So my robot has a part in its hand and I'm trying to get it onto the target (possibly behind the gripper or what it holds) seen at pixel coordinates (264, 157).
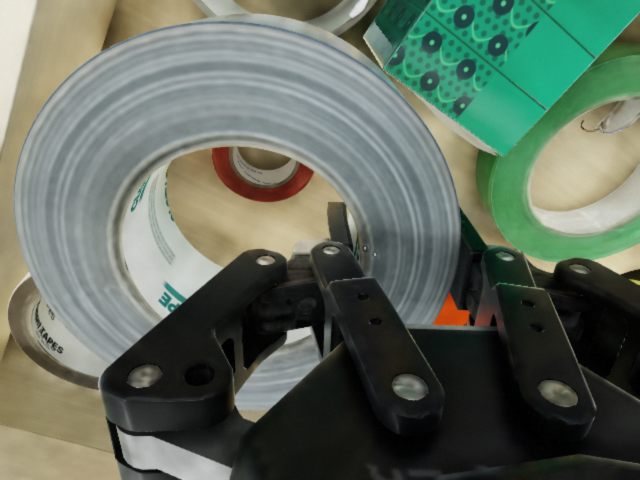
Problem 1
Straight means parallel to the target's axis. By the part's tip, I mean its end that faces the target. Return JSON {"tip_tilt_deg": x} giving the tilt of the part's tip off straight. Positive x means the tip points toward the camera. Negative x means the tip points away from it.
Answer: {"tip_tilt_deg": -5}

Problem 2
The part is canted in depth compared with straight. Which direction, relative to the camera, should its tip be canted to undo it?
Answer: Toward the camera

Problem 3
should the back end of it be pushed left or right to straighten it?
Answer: right

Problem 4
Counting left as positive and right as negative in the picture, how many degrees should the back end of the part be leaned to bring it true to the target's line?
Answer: -3°

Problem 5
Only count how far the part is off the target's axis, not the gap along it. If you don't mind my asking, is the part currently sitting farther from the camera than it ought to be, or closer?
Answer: closer

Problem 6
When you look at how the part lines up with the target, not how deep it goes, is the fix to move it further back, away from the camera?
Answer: Yes
